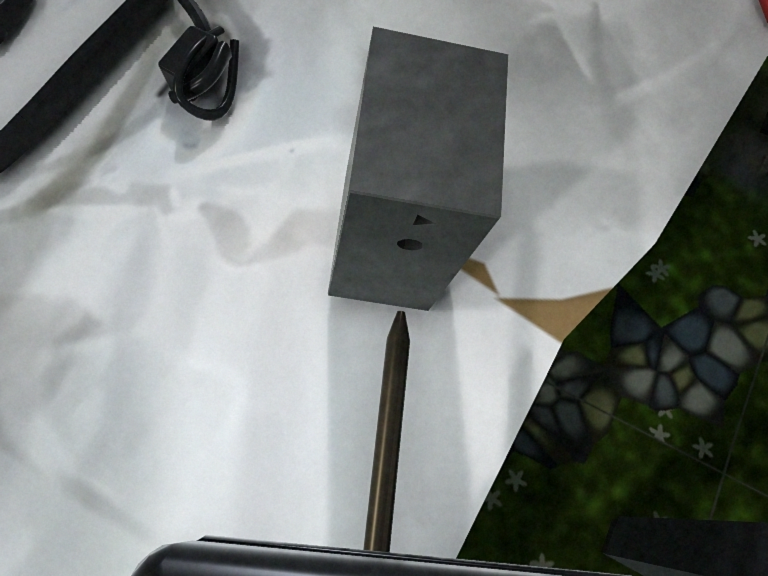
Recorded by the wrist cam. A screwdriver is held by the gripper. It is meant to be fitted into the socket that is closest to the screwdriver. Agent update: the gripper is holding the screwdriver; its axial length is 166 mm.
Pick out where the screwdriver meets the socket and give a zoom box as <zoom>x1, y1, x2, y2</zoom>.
<zoom>220, 210, 490, 480</zoom>
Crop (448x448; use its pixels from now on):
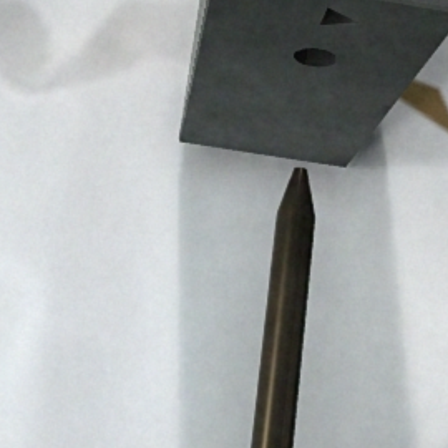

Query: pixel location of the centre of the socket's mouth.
x=315, y=57

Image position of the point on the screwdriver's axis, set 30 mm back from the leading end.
x=278, y=381

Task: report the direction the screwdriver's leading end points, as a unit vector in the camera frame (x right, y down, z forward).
[0.11, -0.95, 0.30]

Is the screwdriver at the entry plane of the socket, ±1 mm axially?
No

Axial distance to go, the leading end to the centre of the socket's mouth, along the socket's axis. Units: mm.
16.9 mm

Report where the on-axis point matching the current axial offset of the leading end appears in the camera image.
x=304, y=164

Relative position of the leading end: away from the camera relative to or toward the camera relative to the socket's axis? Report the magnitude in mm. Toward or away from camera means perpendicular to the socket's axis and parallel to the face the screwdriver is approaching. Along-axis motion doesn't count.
Away, 2.2 mm

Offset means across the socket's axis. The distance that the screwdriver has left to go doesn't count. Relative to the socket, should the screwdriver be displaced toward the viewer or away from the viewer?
Toward the viewer

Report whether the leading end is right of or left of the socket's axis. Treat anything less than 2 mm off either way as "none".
none
